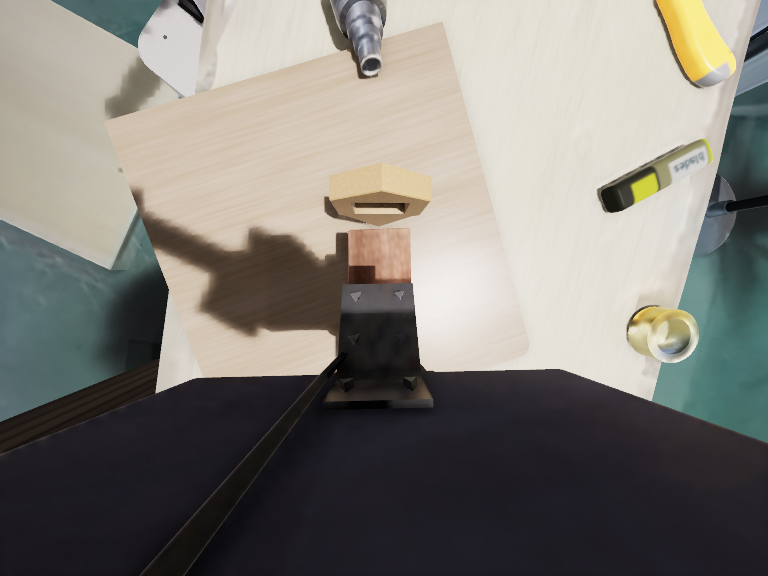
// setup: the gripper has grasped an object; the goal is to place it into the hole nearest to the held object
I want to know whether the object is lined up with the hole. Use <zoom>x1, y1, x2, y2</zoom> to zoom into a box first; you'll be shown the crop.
<zoom>320, 140, 460, 280</zoom>
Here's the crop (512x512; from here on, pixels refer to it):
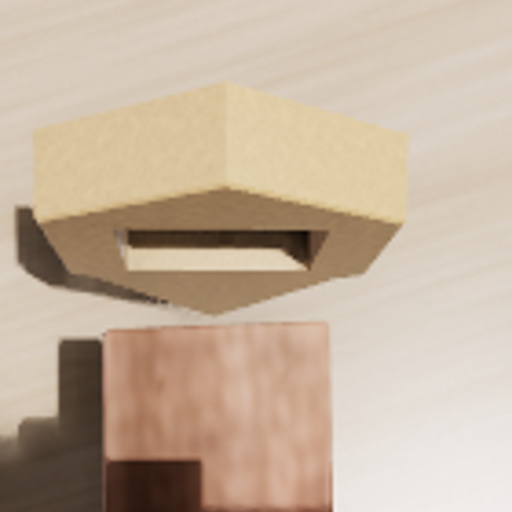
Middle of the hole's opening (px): (219, 251)
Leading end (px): (223, 346)
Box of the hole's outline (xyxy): [112, 228, 330, 270]
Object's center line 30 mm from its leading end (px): (225, 502)
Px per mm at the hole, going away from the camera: 1.3
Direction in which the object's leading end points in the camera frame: [-0.01, -1.00, 0.04]
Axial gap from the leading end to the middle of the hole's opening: 21.1 mm
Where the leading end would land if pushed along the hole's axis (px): (223, 233)
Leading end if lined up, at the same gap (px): (220, 356)
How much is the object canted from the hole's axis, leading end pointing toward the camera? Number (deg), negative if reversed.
-6
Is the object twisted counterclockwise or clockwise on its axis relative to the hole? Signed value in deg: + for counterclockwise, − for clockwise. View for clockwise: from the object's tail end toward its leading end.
8
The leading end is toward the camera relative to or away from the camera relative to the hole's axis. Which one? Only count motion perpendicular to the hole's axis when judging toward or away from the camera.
Toward
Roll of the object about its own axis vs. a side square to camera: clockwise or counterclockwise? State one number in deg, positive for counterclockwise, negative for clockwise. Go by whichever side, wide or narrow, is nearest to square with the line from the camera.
6
